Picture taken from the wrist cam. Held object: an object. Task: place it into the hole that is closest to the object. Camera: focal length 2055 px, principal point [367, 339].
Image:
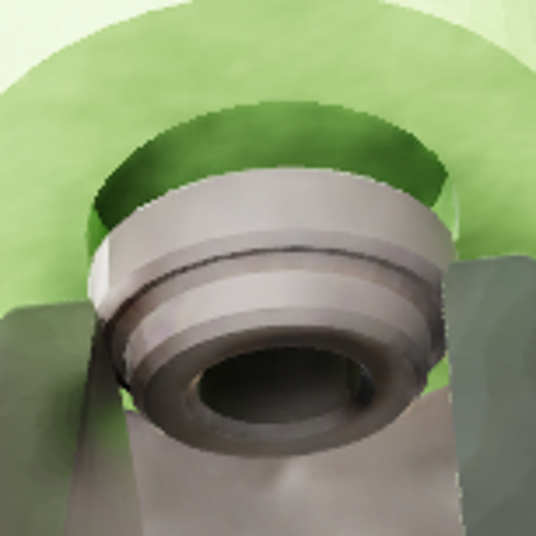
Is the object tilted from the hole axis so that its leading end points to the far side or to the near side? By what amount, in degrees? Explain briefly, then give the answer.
If it were straight, the object would be seen about 50° from end-on
It's seen about 58° from end-on
Its back end leans 58 - 50 = 8° to the far side, so its leading end points to the near side
So: near side, 8 degrees

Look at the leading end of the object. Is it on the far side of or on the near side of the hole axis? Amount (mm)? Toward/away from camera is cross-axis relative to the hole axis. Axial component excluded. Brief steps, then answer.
Leading end at [273, 267], hole at [273, 235]
Gap along the axis ≈ 2.4 mm
Pushed straight in, it lands at [271, 240]
Its miss has a component of 4.6 px to the far side
Scale that way ≈ 9.49 px/mm
Offset = 4.6 / 9.49 = 0.5 mm
So: far side, 0.5 mm

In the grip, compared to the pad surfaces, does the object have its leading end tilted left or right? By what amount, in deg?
0 degrees
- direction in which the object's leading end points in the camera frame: [-0.07, -0.86, 0.50]
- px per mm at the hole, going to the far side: 9.5
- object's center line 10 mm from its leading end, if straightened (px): [281, 384]
